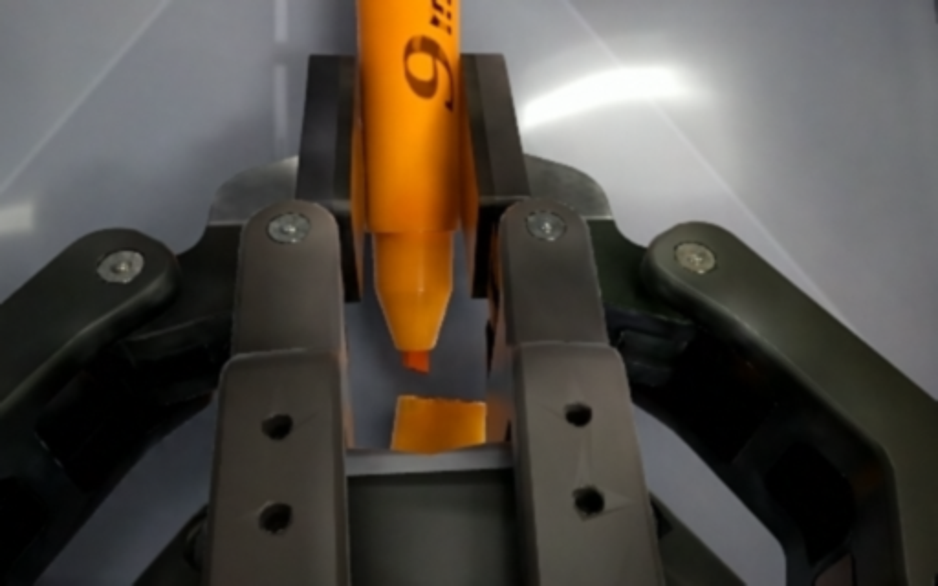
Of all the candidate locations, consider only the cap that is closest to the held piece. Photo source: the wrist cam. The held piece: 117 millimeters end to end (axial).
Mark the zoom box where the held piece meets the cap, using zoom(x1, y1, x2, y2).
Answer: zoom(260, 180, 550, 470)
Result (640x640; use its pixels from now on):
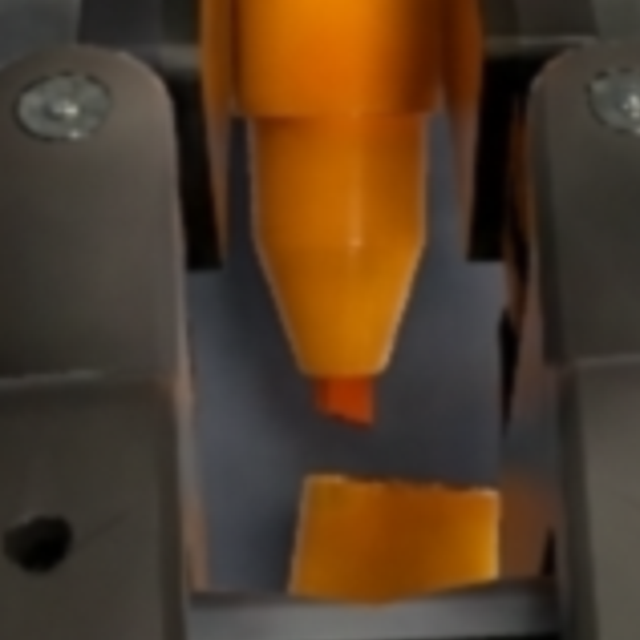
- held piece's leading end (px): (349, 428)
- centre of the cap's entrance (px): (402, 484)
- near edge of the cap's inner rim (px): (404, 487)
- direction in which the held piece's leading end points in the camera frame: [0.01, 0.99, 0.11]
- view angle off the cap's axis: 88°
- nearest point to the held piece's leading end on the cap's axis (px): (407, 433)

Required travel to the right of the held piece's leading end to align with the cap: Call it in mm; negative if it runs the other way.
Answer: 4.8

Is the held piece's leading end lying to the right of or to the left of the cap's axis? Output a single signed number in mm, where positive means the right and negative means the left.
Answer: -4.8

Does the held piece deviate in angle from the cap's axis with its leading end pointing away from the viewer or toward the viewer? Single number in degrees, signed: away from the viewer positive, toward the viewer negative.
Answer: 13

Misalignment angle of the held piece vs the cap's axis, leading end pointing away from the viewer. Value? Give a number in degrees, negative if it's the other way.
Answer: 13

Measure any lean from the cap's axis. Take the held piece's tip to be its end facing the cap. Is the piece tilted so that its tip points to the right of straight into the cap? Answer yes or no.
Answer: yes
